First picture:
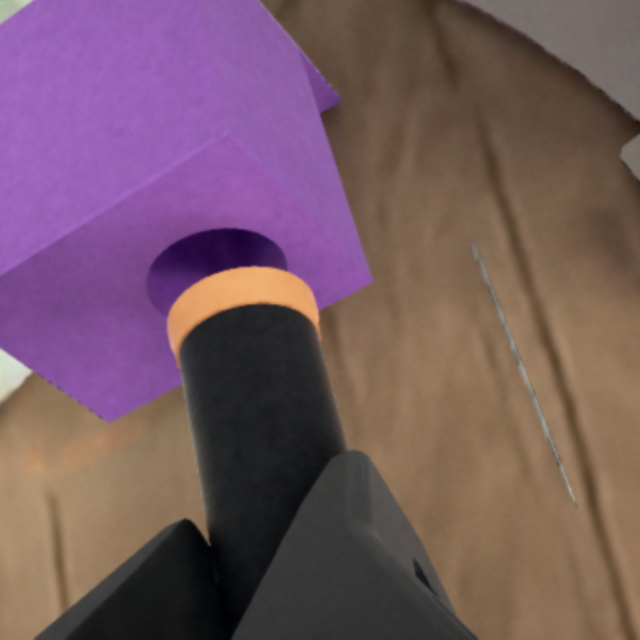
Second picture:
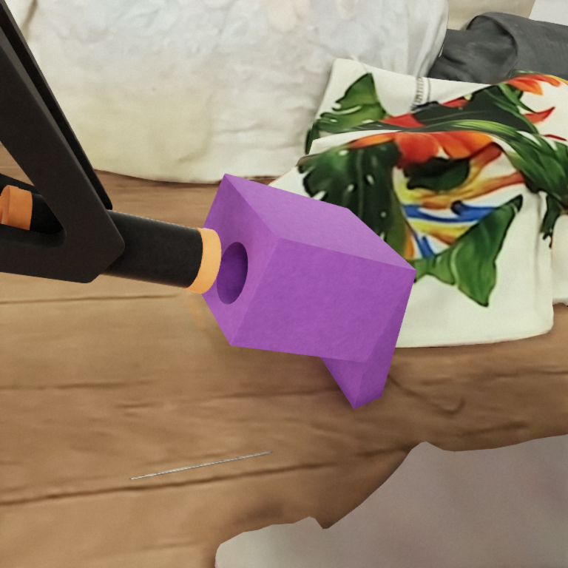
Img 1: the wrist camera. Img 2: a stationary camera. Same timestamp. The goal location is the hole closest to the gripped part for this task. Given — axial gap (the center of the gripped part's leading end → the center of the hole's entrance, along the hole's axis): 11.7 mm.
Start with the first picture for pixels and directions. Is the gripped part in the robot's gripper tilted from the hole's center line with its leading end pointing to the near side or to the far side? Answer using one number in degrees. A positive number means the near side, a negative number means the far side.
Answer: 1

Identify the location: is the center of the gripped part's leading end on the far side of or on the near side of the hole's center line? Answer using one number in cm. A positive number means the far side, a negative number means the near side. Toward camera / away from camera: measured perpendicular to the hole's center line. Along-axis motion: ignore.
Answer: -0.56

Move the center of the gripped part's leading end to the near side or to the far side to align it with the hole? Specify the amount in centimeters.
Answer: 0.56 cm to the far side

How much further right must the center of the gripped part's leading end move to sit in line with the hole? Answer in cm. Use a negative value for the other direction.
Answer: -0.21
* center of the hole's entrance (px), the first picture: [216, 279]
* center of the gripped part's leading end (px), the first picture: [240, 314]
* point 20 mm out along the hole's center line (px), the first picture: [240, 395]
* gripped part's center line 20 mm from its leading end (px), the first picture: [269, 445]
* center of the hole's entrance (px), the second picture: [231, 273]
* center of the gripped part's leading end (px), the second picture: [207, 261]
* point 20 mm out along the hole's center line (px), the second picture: [172, 261]
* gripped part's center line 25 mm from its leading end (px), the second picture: [124, 246]
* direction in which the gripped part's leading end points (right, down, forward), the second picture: [0.84, 0.15, 0.53]
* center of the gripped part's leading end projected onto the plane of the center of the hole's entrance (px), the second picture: [241, 268]
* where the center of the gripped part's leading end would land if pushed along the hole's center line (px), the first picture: [226, 248]

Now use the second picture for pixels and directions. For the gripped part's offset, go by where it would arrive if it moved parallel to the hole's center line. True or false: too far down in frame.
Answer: False
